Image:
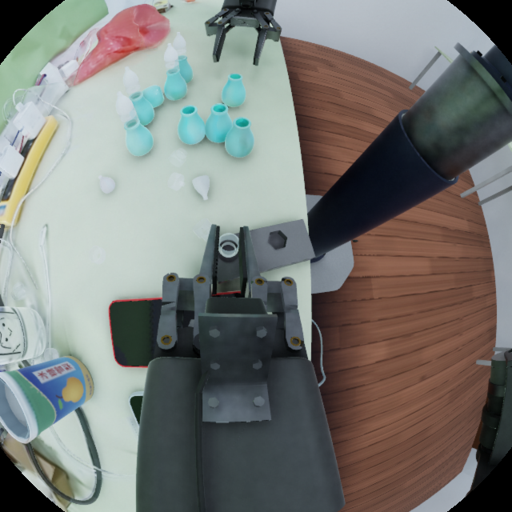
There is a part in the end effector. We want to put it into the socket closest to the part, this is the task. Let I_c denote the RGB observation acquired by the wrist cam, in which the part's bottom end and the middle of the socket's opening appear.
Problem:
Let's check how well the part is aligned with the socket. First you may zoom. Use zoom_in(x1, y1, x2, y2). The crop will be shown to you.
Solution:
zoom_in(180, 200, 280, 300)
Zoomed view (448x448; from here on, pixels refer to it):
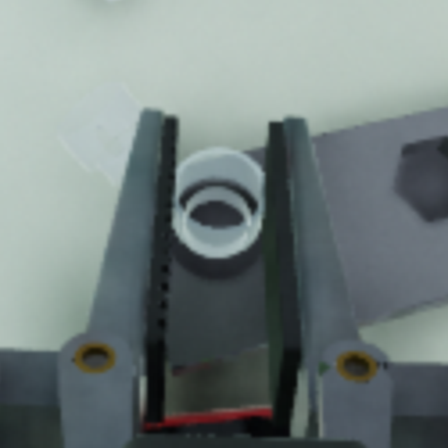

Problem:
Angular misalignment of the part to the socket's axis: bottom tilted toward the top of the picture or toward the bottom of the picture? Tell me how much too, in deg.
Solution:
Down, 13°
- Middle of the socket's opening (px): (216, 230)
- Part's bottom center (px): (215, 229)
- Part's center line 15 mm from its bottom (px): (218, 197)
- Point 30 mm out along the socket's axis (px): (219, 196)
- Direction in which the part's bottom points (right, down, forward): [-0.15, 0.42, 0.89]

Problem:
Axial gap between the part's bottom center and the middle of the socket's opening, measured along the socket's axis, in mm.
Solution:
Can't tell exactly from nearly end-on: about 0 to 11 mm. A look from the side would help.
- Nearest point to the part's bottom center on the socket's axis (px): (216, 228)
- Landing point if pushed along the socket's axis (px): (215, 231)
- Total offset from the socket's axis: 0 mm
